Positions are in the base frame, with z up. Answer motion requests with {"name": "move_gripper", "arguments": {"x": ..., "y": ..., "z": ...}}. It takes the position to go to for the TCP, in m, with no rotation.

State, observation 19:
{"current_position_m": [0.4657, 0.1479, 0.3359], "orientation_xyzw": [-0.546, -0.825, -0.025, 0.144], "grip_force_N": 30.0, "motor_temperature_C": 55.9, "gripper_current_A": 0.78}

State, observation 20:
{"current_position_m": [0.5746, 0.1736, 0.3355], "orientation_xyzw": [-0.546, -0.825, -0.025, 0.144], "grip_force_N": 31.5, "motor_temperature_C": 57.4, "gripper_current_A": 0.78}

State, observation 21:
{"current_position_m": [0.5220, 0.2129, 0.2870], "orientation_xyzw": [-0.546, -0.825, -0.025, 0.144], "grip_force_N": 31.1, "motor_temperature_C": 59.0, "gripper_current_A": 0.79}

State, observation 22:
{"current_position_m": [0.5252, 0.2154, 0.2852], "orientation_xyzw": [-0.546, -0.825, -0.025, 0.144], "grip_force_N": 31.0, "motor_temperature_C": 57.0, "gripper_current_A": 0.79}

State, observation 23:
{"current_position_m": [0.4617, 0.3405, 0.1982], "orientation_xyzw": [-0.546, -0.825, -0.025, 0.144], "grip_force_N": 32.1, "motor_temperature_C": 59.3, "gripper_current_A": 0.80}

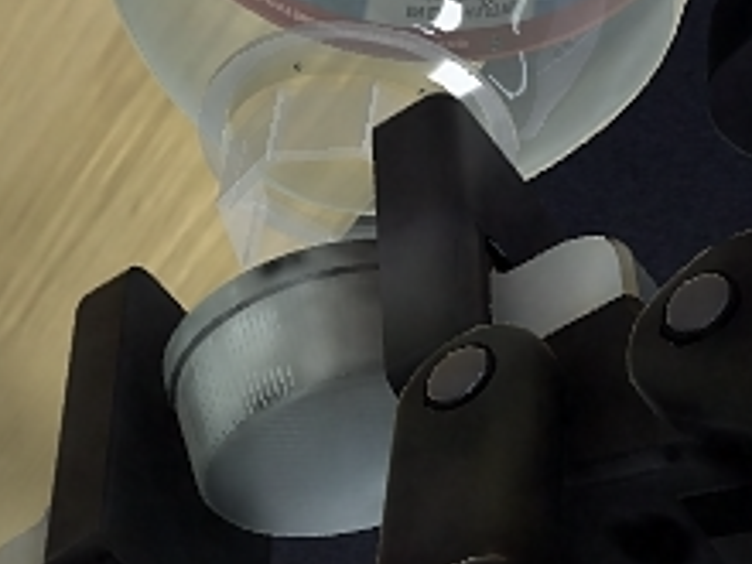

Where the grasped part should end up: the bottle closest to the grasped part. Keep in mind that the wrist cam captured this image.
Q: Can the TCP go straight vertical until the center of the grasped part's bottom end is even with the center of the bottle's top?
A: {"name": "move_gripper", "arguments": {"x": 0.4617, "y": 0.3405, "z": 0.1816}}
